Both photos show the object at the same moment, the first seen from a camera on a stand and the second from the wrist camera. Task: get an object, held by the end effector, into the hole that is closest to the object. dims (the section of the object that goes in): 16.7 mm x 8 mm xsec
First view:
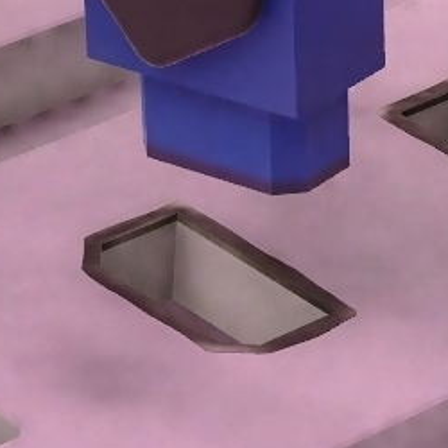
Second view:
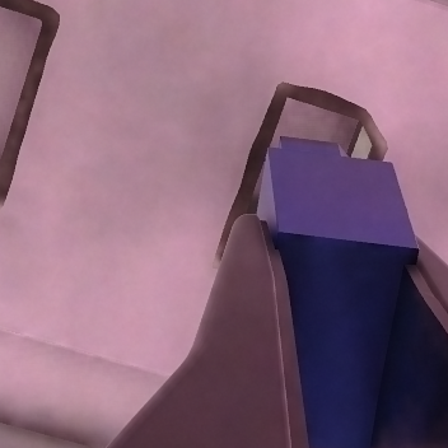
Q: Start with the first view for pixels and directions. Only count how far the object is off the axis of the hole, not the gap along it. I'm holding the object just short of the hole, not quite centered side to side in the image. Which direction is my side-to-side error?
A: Rightward.

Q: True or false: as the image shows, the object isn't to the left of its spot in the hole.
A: True

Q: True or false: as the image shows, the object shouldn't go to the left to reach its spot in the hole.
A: False

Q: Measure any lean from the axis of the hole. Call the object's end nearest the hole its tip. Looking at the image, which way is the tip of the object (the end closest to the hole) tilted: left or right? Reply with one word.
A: right

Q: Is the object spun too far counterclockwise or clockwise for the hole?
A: Counterclockwise

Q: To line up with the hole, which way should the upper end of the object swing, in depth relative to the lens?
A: Toward the lens

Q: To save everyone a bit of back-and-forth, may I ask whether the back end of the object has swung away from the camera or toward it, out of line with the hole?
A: Away
